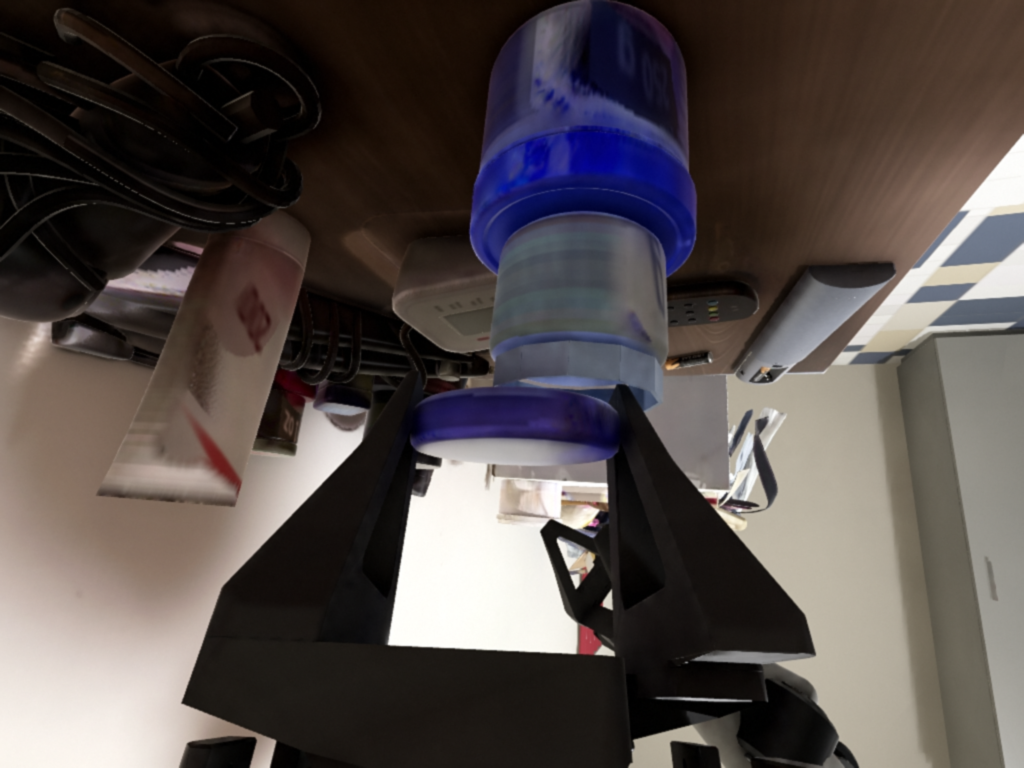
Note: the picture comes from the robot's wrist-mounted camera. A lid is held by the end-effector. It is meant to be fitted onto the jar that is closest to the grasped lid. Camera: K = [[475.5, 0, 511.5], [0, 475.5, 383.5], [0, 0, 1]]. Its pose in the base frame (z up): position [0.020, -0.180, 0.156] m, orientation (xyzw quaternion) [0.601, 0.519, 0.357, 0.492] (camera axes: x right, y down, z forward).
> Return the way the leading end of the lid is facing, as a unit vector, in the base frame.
[0.01, -0.04, -1.00]
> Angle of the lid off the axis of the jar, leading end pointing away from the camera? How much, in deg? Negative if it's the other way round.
+1
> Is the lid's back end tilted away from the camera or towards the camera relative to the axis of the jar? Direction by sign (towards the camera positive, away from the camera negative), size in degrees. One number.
+1
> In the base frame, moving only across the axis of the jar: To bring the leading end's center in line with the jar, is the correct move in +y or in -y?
+y
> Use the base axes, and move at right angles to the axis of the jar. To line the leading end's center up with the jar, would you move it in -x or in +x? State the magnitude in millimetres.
12.0 mm +x
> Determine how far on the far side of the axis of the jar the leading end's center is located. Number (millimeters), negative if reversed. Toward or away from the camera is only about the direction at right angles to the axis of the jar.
-9.6
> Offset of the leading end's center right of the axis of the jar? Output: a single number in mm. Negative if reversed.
-17.0
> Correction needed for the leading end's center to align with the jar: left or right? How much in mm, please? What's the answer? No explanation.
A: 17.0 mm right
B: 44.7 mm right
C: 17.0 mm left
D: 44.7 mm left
A
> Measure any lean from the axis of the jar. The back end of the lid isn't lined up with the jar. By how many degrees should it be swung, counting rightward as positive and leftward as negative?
-2°
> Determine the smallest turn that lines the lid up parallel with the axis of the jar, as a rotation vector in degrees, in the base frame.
[2, 1, 0]
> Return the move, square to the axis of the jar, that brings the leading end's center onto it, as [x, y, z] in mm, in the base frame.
[12.0, 15.4, 0.0]
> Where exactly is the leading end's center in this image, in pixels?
[517, 410]
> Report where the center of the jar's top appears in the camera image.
[574, 399]
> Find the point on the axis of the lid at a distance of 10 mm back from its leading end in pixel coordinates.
[516, 443]
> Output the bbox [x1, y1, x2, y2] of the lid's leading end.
[419, 382, 617, 429]
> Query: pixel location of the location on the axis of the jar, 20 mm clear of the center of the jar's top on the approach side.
[571, 463]
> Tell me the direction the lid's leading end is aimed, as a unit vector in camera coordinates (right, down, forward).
[0.05, -0.96, 0.28]
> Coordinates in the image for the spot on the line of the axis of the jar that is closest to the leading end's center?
[573, 420]
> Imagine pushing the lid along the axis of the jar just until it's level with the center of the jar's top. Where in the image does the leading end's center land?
[519, 388]
